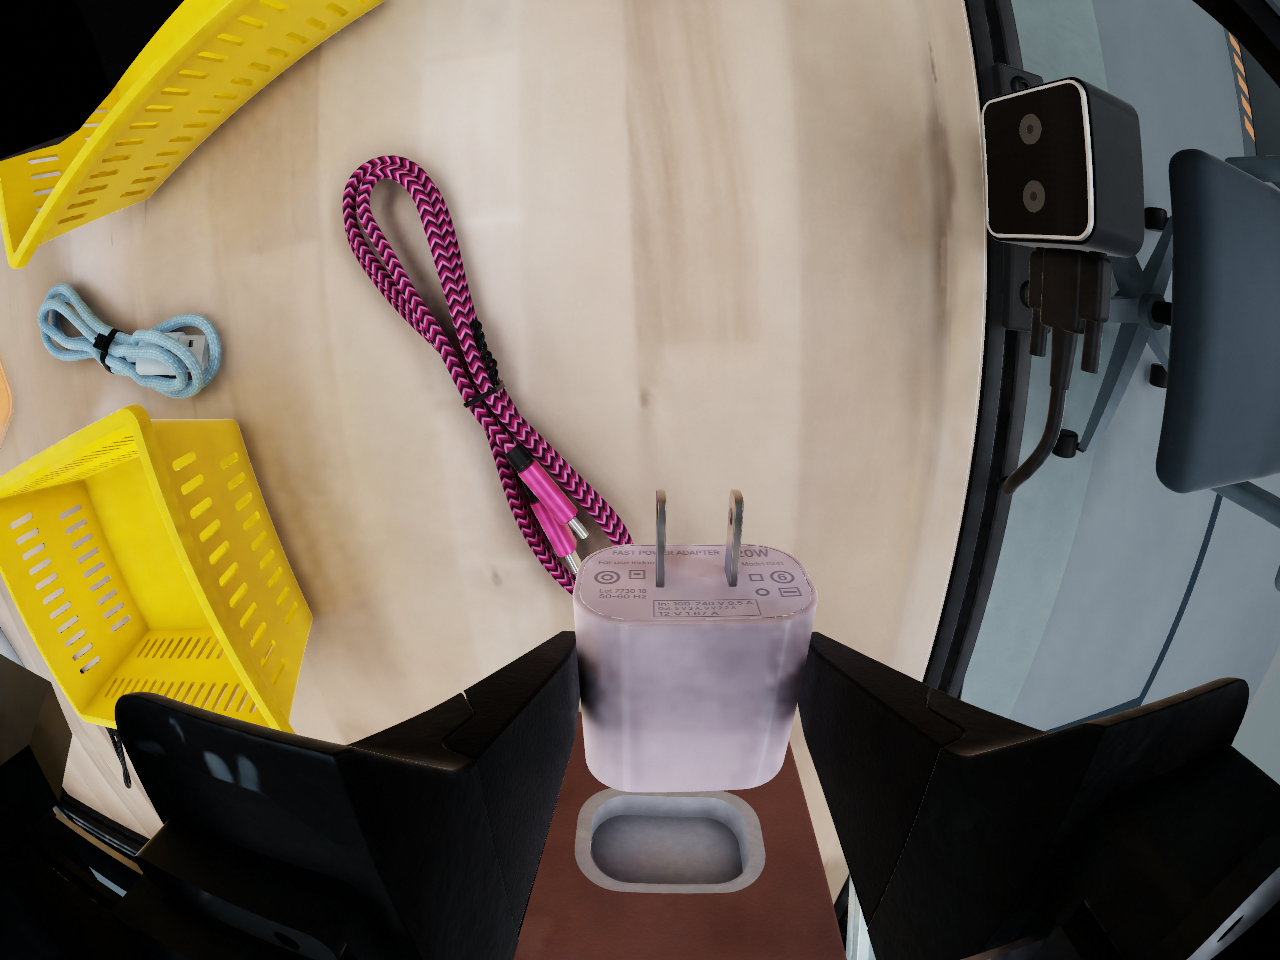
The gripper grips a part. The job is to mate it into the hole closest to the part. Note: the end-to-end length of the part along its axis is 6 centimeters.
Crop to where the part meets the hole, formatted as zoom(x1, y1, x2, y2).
zoom(240, 240, 960, 960)
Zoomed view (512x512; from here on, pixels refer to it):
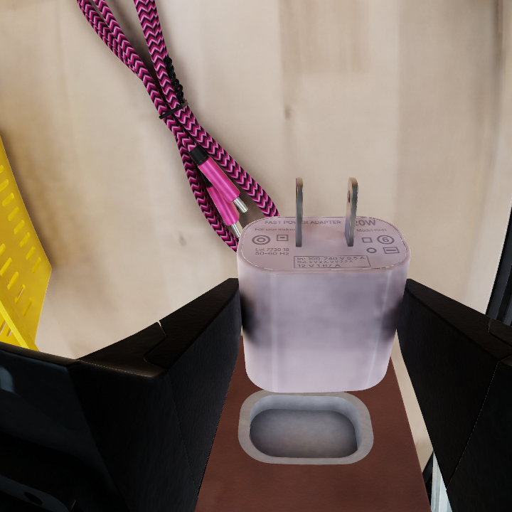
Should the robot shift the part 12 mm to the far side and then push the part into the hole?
Not yet. Swing the part's rear end 5 degrees right, pivoting on its leading end. Then make that move, and push it straight in.
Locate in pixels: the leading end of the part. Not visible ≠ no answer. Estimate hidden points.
[316, 358]
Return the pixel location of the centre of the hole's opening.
[306, 425]
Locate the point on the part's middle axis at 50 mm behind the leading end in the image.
[325, 215]
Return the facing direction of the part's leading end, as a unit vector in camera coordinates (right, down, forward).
[0.00, 0.94, 0.34]
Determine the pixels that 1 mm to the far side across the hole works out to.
1.8
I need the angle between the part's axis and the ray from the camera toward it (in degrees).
43 degrees
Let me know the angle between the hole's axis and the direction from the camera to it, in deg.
34 degrees
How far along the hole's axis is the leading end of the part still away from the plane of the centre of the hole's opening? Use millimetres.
57 mm
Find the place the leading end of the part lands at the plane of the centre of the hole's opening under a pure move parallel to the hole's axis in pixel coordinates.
[297, 447]
